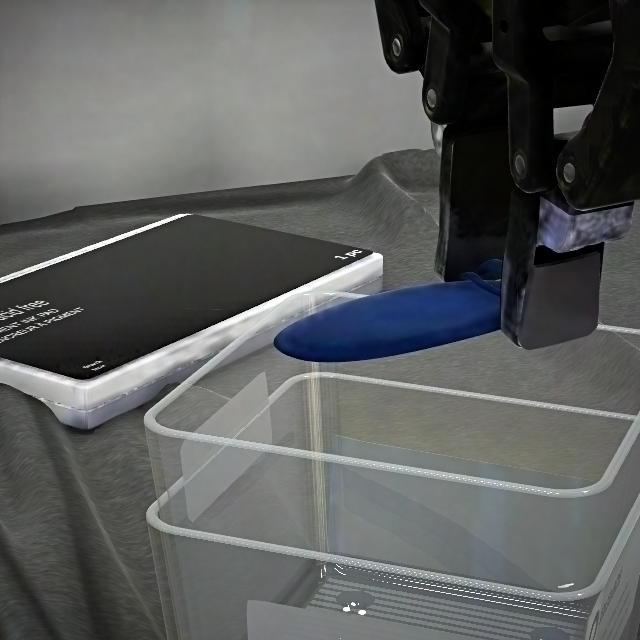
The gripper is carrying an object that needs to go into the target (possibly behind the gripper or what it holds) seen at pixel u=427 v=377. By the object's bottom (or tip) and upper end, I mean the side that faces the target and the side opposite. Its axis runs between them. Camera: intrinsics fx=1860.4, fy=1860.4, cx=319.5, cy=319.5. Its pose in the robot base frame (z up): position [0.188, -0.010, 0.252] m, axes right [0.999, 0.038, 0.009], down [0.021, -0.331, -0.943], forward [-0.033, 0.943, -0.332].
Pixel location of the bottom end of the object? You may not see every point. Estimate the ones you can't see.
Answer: [412, 319]
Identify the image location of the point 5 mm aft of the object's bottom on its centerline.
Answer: [412, 300]
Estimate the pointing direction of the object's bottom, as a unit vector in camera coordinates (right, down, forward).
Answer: [0.05, 0.87, 0.48]
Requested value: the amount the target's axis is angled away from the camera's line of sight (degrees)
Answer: 69 degrees
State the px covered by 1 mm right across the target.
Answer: 4.5
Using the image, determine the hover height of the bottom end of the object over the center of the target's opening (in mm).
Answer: 10.1 mm
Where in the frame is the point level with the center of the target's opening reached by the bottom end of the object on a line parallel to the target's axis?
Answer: [411, 361]
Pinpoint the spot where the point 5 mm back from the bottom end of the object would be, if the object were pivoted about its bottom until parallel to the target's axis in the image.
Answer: [413, 298]
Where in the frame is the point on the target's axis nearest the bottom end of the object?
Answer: [429, 335]
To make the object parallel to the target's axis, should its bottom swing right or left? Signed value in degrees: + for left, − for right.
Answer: 3
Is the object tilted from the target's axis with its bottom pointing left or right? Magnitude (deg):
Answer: right, 3 degrees
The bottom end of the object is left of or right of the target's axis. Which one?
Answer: left
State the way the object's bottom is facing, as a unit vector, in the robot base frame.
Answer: [0.05, 0.17, -0.98]
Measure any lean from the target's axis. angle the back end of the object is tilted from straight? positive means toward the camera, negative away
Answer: +10°
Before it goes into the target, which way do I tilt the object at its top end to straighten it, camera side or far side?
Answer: Far side
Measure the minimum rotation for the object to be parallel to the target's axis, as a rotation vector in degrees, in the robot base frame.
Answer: [-10, 3, 0]
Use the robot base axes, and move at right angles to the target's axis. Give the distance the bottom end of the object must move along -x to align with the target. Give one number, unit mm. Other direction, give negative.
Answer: -3.6
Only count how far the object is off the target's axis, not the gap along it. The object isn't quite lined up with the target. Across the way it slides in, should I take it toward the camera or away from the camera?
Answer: toward
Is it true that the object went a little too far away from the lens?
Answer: Yes
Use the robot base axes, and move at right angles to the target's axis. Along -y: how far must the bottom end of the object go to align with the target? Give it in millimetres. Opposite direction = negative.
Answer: 10.2
